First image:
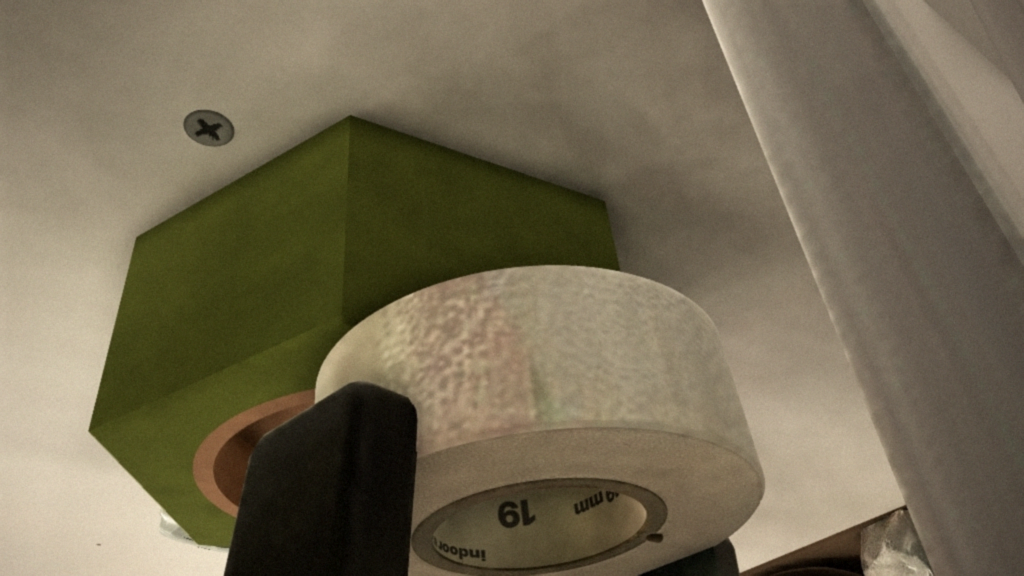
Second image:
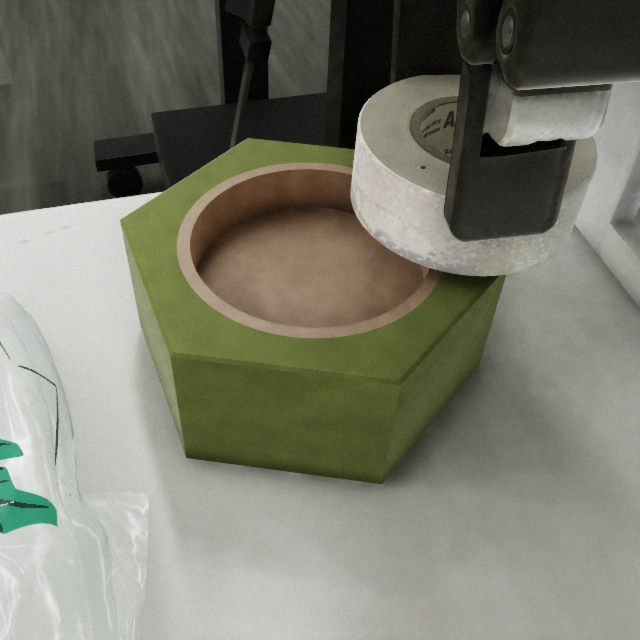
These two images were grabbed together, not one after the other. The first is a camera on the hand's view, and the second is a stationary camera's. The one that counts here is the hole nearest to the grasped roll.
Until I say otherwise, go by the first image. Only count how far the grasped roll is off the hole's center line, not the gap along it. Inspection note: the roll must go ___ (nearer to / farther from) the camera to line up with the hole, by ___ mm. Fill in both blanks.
Farther from, 32.7 mm
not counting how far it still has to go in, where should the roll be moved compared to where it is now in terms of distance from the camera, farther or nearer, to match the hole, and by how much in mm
farther, 32.7 mm
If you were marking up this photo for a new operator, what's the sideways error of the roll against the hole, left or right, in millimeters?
Right, 20.0 mm
